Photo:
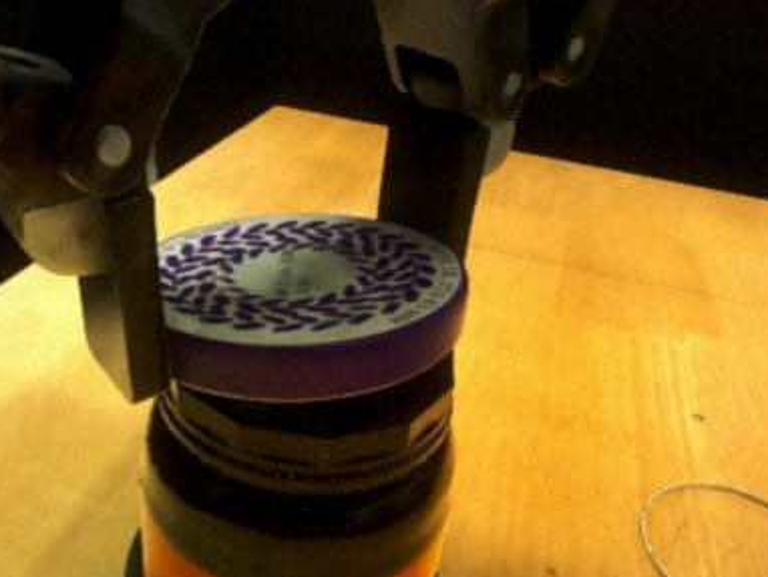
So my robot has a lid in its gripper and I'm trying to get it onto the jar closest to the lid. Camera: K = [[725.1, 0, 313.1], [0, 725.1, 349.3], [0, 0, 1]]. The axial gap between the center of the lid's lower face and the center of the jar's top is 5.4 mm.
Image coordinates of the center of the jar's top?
(310, 340)
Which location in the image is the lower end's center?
(296, 313)
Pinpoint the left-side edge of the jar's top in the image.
(163, 327)
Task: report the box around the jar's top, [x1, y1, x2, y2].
[162, 270, 455, 436]
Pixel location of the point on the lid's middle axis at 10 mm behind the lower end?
(294, 266)
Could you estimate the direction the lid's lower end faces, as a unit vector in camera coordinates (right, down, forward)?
[0.02, 0.88, 0.48]
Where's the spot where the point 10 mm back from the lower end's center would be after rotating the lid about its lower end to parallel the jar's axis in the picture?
(300, 268)
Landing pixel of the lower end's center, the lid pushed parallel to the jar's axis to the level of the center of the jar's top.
(294, 335)
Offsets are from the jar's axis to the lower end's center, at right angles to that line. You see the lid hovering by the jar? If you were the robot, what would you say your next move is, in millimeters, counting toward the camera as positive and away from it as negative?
+1.2 mm
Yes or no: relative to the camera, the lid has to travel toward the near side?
Yes
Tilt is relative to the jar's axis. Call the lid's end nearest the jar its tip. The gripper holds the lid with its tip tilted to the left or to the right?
The tip is tilted to the right.
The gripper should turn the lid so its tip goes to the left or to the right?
So the tip goes to the left.
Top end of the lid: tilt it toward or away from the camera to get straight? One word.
toward
